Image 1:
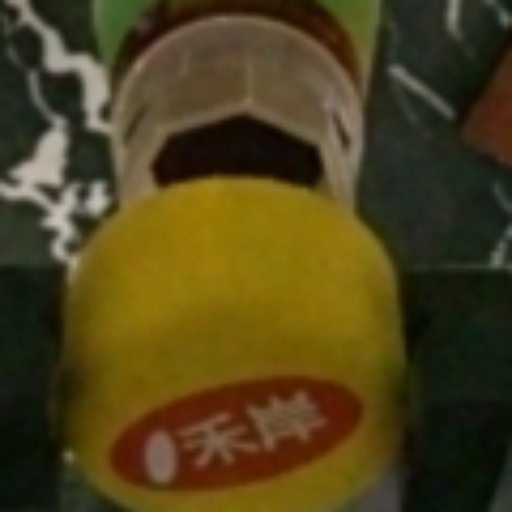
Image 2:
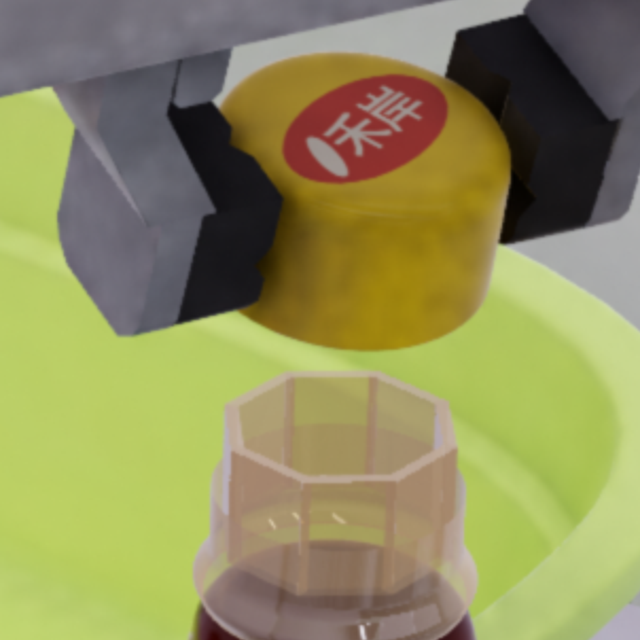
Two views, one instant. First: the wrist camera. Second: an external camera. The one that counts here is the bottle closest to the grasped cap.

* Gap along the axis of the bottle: 19.7 mm
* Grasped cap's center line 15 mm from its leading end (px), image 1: (233, 420)
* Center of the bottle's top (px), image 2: (339, 425)
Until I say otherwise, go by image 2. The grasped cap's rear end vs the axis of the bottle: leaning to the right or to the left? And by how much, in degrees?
Right, 6 deg
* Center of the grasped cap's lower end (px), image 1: (232, 303)
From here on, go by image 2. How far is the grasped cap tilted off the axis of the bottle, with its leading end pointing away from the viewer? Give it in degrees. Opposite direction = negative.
9
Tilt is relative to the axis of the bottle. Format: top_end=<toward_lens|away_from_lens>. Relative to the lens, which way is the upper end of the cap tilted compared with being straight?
top_end=toward_lens
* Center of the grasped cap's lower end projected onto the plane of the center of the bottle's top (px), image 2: (336, 425)
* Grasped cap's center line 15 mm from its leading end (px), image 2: (362, 144)
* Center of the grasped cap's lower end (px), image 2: (342, 260)
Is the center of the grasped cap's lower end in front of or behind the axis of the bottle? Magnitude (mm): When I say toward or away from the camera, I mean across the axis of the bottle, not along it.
In front, 0.1 mm
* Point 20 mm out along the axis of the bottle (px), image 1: (235, 305)
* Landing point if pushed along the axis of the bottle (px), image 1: (233, 206)
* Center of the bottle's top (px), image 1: (235, 206)
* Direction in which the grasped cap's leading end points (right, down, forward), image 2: [-0.13, 0.77, 0.62]
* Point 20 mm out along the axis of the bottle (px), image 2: (345, 257)
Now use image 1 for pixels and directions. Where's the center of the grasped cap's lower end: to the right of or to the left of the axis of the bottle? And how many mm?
Left, 0.3 mm
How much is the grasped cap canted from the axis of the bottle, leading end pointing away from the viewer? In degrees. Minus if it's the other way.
-11
